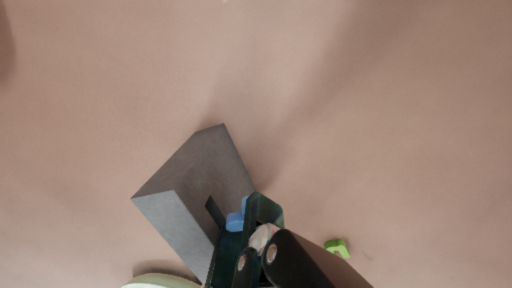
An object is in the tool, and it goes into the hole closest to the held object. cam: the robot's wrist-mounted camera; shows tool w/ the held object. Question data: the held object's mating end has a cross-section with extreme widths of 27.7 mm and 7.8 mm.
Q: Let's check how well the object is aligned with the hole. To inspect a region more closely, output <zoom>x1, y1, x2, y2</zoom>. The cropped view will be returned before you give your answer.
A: <zoom>160, 170, 260, 270</zoom>
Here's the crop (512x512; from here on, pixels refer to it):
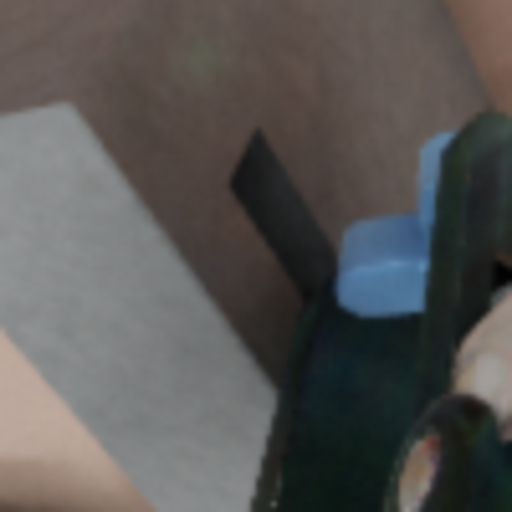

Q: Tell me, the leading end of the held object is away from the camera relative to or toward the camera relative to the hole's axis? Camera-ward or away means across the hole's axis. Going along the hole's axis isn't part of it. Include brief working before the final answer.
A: Leading end at (340, 271), hole at (296, 238)
Gap along the axis ≈ 9.0 mm
Pushed straight in, it lands at (275, 279)
Its miss has a component of 23.0 px toward the camera
Scale that way ≈ 4.48 px/mm
Offset = 23.0 / 4.48 = 5.1 mm
=> toward

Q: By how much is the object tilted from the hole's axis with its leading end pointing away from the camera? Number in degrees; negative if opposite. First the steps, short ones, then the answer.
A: If it were straight, the object would be seen about 60° from end-on
It's seen about 76° from end-on
Its back end leans 76 - 60 = 16° away from the camera, so its leading end points toward the camera
=> -16

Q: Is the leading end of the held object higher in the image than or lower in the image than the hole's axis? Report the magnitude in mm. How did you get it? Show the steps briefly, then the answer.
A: Leading end at (340, 271), hole at (296, 238)
Gap along the axis ≈ 9.0 mm
Pushed straight in, it lands at (275, 279)
Its miss has a component of 38.4 px down in the image
Scale that way ≈ 8.51 px/mm
Offset = 38.4 / 8.51 = 4.5 mm
=> 4.5 mm lower

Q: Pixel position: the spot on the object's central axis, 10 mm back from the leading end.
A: (422, 259)

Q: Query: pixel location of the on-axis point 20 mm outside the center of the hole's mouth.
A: (437, 218)

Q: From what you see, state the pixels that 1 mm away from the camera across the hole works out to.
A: 4.3

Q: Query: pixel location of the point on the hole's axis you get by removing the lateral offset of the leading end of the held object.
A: (358, 229)
